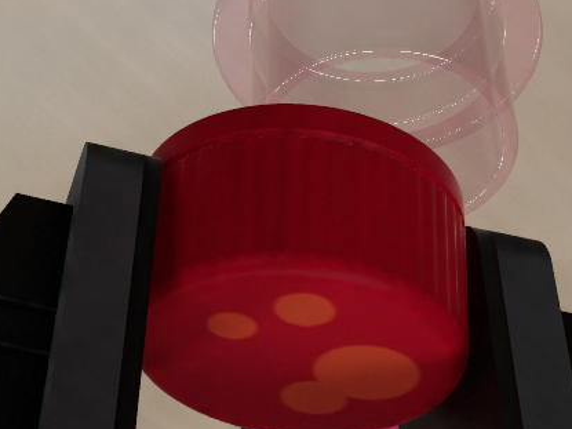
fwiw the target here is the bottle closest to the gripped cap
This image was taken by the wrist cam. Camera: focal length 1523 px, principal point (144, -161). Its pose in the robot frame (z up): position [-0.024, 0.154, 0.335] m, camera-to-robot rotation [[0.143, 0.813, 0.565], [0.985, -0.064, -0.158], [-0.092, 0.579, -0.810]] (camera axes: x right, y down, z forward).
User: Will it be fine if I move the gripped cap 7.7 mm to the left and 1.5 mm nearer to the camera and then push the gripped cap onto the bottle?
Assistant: Not yet. That move goes the wrong way. Tilt the gripped cap's back end 6.8 degrees nearer to the camera, pivoting on its leading end. Move the gripped cap 7.7 mm to the right and 1.5 mm nearer to the camera. Then guide it straight on.
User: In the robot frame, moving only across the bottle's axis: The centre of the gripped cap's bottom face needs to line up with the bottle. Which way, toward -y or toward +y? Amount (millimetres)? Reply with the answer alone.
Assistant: 7.8 mm +y
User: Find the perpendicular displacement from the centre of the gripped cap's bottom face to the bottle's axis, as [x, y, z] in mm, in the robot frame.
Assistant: [-1.1, 7.8, 0.0]
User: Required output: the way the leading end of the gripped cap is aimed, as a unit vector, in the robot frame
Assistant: [-0.12, 0.04, -0.99]
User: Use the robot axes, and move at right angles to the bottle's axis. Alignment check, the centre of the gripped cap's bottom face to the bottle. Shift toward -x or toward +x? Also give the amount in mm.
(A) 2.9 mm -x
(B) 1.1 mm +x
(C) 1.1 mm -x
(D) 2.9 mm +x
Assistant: C
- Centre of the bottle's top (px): (383, 148)
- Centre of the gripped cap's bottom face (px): (299, 202)
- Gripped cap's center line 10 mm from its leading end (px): (295, 300)
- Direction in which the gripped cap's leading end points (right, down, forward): [0.11, -0.67, 0.73]
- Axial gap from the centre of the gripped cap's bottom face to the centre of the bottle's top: 5.3 mm
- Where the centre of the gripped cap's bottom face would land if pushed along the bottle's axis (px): (300, 158)
